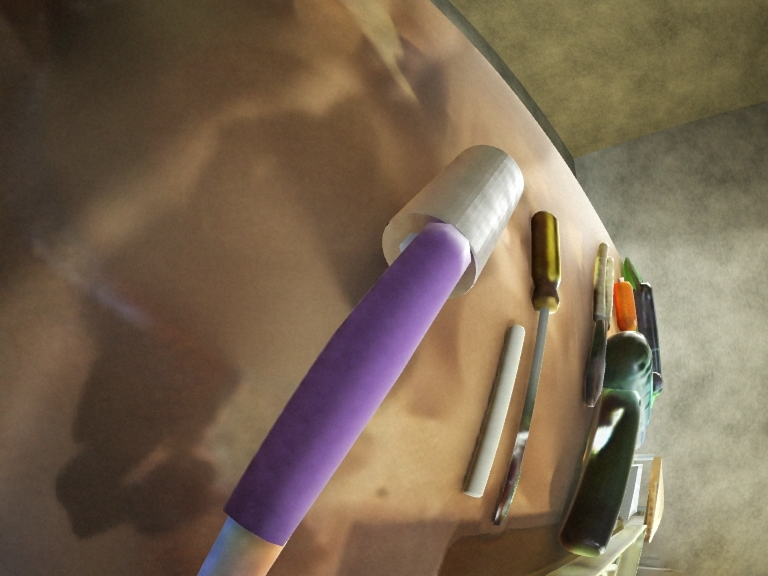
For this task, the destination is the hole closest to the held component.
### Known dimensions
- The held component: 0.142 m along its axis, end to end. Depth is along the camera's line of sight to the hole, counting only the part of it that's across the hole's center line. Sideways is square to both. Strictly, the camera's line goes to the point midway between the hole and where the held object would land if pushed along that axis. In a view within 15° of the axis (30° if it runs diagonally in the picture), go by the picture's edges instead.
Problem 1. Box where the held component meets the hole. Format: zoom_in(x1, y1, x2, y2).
zoom_in(300, 110, 610, 420)
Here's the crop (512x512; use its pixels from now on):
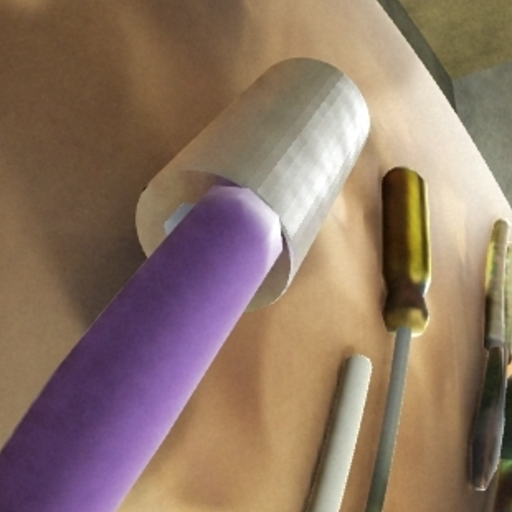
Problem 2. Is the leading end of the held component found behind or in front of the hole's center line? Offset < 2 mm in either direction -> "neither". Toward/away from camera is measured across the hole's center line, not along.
in front
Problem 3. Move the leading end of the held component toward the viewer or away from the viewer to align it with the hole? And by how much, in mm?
away, 8 mm
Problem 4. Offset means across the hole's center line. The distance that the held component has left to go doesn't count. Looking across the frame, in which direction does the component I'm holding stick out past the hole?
To the right.
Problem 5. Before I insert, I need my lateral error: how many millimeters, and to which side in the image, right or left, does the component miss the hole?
1 mm, right
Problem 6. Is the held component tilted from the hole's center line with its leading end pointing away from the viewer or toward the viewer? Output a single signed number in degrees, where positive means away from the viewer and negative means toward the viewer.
0
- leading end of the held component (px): [237, 227]
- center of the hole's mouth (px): [209, 246]
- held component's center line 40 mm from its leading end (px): [57, 469]
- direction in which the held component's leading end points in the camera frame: [0.50, -0.61, 0.61]
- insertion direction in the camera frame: [0.51, -0.61, 0.61]
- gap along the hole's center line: 2 mm
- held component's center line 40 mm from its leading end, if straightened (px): [55, 468]
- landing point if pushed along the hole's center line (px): [242, 220]
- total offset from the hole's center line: 8 mm
